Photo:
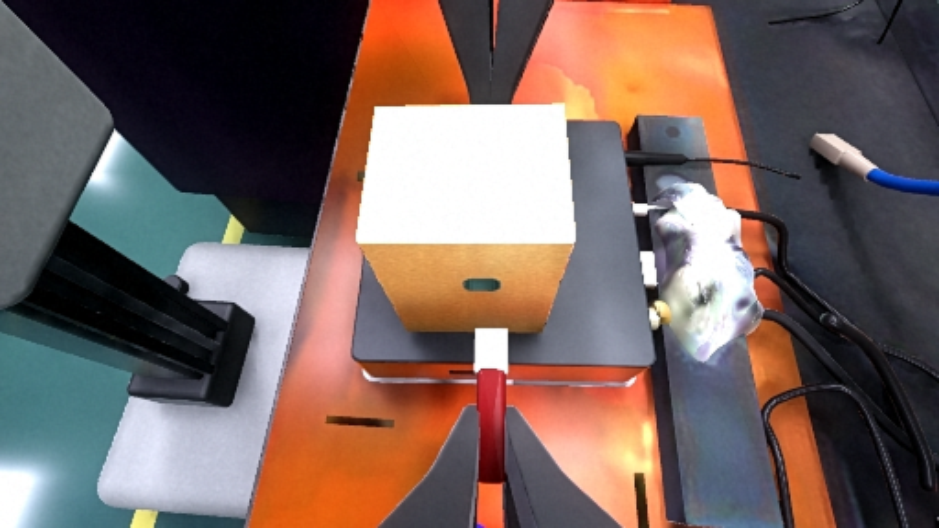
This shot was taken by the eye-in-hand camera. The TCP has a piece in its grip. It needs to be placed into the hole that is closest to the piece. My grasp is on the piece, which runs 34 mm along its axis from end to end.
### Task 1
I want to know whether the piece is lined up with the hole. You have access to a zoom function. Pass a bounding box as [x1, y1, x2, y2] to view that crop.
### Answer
[360, 240, 610, 490]
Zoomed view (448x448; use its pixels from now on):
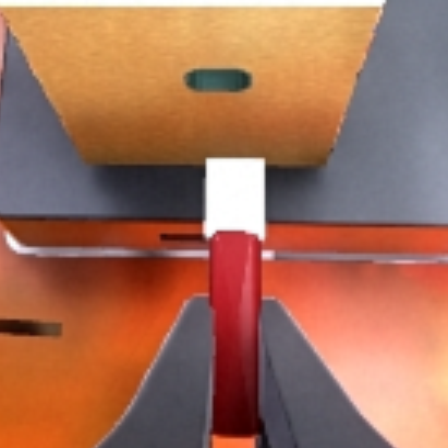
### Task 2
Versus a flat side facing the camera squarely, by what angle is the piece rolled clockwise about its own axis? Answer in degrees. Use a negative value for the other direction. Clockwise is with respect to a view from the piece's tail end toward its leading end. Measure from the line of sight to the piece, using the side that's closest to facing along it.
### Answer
1
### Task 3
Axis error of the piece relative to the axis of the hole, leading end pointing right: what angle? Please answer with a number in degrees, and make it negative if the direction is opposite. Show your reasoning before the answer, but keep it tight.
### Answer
Leading end at (234, 162)
30 mm back along its center line: (234, 400)
If it were straight, that would be at (234, 400)
The difference has a component of 0.2 px right
At about 8.1 px/mm, that's 0.2 / 8.1 = 0.0 mm
Its tail end leans asin(0.0 / 30) = 0° that way
Answer: 0
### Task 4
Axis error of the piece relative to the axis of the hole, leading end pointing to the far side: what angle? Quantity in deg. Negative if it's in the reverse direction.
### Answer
-4
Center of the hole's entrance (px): (218, 80)
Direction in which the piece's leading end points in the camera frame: [0.02, -0.93, 0.37]
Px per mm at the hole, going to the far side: 2.7
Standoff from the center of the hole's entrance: 12.1 mm
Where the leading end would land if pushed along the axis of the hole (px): (235, 81)
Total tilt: 4 deg
